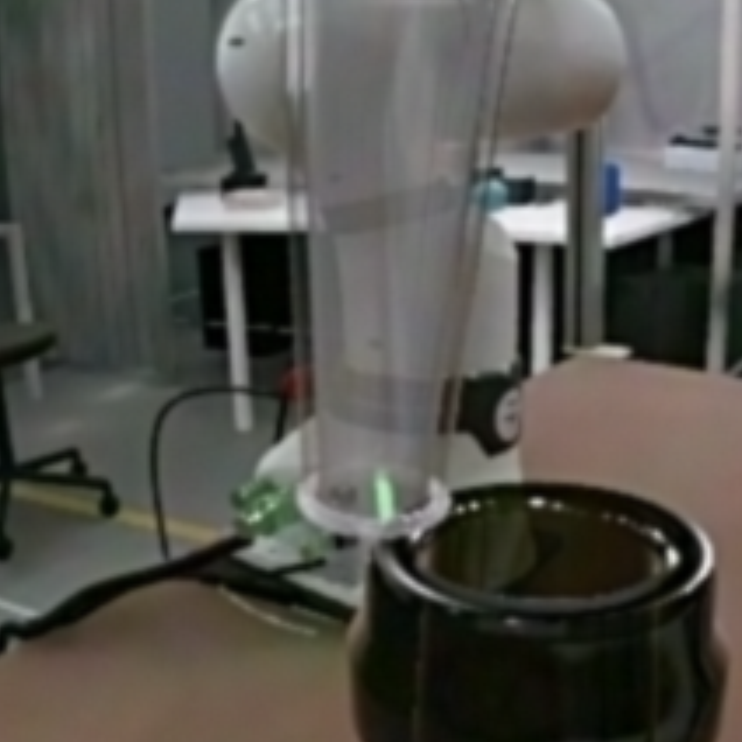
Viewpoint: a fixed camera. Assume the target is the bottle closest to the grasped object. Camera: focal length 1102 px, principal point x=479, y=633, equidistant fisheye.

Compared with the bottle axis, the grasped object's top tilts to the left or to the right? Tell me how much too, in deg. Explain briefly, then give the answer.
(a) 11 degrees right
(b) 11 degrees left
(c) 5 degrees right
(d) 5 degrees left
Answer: Bottom at x=373, y=507
30 mm back along its center line: x=390, y=128
If it were straight, that would be at x=359, y=126
The difference has a component of 33.1 px to the right
At about 14.02 px/mm, that's 33.1 / 14.02 = 2.4 mm
Its top leans asin(2.4 / 30) = 5° that way, so its bottom points to the left
Final answer: c
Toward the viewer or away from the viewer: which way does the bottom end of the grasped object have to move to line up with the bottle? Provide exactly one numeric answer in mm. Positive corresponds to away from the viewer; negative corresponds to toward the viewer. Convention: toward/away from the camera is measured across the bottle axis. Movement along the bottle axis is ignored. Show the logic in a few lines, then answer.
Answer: Bottom at x=373, y=507, bottle at x=542, y=542
Gap along the axis ≈ 3.6 mm
Pushed straight in, it lands at x=375, y=548
Its miss has a component of 3.1 px toward the viewer
Scale that way ≈ 5.01 px/mm
Offset = 3.1 / 5.01 = 0.6 mm
Final answer: 0.6
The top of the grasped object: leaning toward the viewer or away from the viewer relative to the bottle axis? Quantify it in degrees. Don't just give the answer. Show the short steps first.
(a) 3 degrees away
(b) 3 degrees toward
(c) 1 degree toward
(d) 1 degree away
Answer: If it were straight, the grasped object would be seen about 68° from end-on
It's seen about 65° from end-on
Its top leans 68 - 65 = 3° toward the viewer, so its bottom points away from the viewer
Final answer: b
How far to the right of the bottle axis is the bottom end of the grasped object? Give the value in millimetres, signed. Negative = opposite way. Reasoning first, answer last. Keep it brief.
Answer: Bottom at x=373, y=507, bottle at x=542, y=542
Gap along the axis ≈ 3.6 mm
Pushed straight in, it lands at x=375, y=548
Its miss has a component of 167.6 px to the left
Scale that way ≈ 12.27 px/mm
Offset = 167.6 / 12.27 = 13.7 mm
Final answer: -13.7
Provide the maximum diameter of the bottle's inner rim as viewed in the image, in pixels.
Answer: 245
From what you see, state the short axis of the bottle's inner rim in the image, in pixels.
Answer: 100
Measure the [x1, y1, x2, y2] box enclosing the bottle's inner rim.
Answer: [419, 497, 664, 598]
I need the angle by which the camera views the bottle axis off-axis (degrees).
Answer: 66
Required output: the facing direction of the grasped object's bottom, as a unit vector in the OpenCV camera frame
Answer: [-0.08, 0.85, 0.52]
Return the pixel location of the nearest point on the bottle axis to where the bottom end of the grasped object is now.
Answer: x=543, y=502
